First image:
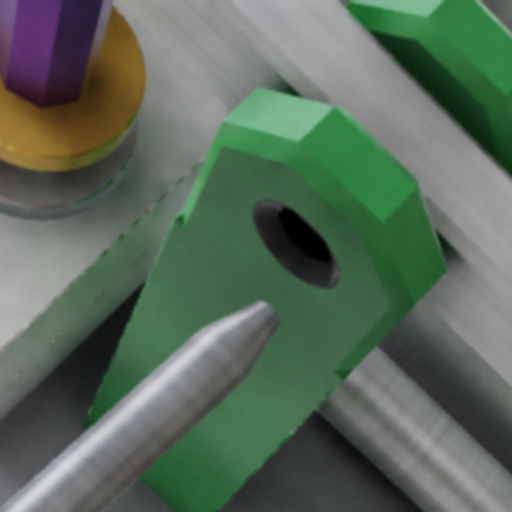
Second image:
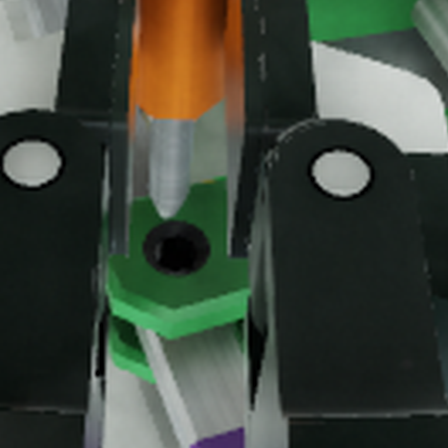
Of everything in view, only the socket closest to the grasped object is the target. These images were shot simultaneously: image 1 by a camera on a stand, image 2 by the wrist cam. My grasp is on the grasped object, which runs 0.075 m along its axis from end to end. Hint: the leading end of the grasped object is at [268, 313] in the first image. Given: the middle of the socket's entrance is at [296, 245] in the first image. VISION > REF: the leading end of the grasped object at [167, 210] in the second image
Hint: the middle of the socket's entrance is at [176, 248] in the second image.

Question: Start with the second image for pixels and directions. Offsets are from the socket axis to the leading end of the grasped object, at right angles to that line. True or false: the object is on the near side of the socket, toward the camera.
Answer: False
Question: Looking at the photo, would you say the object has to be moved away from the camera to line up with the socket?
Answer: No
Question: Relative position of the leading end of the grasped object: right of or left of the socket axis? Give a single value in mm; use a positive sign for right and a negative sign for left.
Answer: -2
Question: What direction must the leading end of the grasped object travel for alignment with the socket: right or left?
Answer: right
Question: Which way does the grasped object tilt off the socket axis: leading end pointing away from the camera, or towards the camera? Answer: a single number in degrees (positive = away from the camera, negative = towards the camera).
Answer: +3
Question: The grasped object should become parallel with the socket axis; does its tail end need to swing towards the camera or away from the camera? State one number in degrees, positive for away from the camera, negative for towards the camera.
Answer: +3
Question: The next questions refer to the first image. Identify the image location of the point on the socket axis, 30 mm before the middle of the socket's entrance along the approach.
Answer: [76, 463]
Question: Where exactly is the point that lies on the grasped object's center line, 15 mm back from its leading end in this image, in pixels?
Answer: [154, 417]
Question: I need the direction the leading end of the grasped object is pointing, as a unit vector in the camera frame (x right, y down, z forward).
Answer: [0.63, -0.67, 0.39]
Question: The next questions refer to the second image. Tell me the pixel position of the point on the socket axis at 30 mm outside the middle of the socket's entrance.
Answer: [186, 132]
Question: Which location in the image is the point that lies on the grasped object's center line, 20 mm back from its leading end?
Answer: [171, 136]
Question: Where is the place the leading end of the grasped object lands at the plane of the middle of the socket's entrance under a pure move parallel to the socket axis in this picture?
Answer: [165, 236]
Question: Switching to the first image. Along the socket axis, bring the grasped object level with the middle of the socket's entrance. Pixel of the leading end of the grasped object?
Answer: [319, 262]
